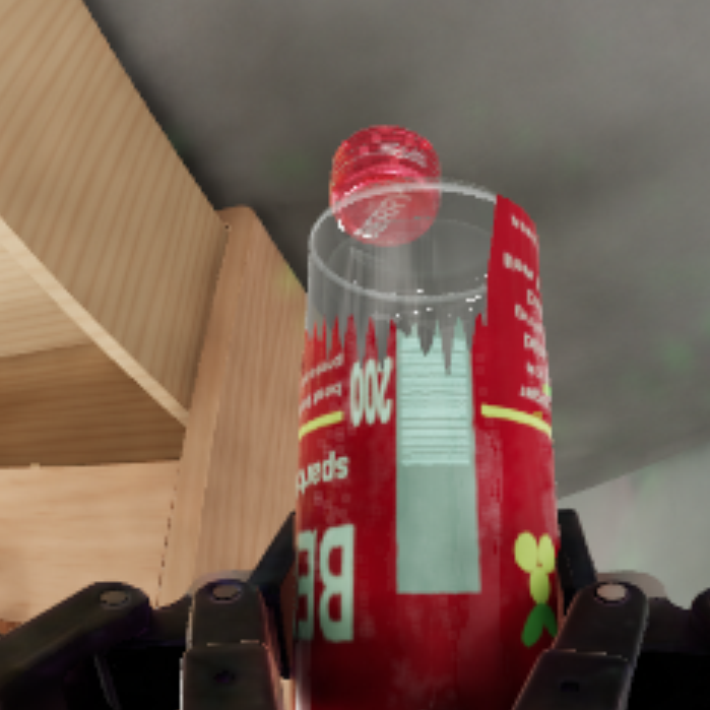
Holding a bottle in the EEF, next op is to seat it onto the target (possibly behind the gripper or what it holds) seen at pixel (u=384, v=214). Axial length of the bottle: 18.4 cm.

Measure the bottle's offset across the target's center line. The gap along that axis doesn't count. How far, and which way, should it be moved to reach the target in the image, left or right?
9 mm left
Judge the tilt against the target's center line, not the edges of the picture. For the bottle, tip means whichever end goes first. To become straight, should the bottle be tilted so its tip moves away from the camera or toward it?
It should be tilted so its tip moves away from the camera.
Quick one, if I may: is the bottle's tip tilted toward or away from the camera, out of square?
Toward
